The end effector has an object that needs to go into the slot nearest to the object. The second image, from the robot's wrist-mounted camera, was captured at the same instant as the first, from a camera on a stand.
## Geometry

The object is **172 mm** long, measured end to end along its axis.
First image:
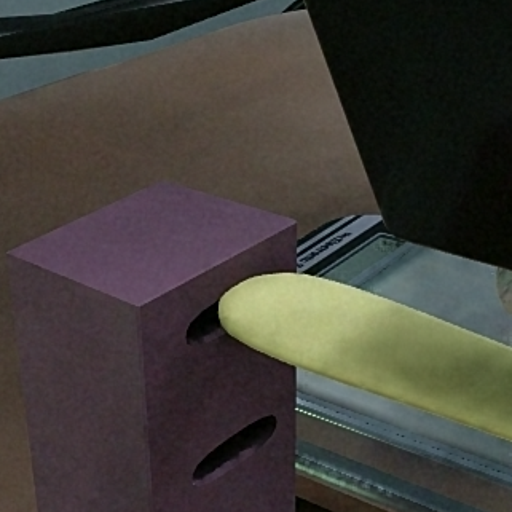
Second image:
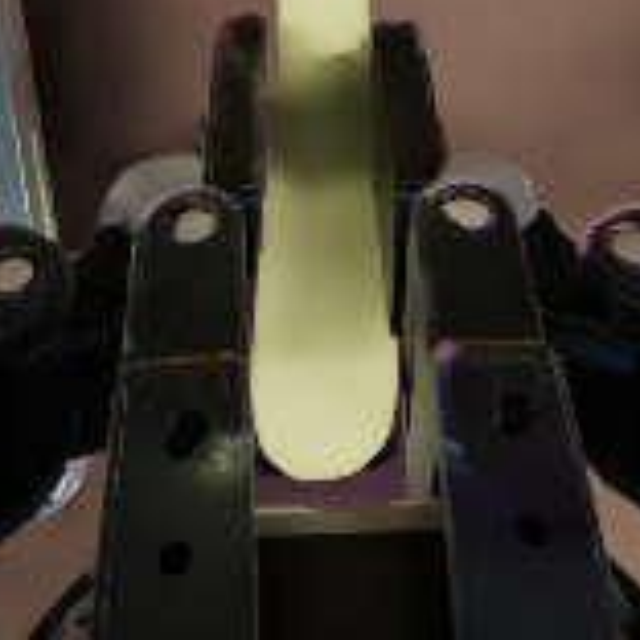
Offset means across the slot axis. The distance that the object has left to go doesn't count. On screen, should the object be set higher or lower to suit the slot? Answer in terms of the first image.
lower
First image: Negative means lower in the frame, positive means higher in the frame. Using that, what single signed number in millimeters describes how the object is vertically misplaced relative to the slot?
+3 mm
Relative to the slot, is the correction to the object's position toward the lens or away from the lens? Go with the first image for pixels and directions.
Away from the lens
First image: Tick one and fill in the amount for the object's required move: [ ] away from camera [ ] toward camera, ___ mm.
Away from camera, 2 mm
